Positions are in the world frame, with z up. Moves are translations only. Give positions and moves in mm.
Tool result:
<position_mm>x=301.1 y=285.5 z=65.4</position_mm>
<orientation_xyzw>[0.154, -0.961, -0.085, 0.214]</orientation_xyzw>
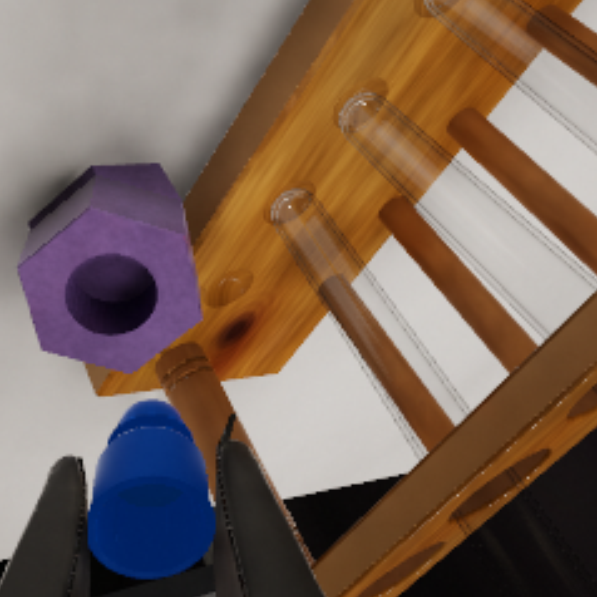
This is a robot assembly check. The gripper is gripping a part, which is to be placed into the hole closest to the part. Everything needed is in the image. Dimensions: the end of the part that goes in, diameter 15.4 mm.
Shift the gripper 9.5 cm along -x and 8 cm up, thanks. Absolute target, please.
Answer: x=206.1 y=285.5 z=145.4
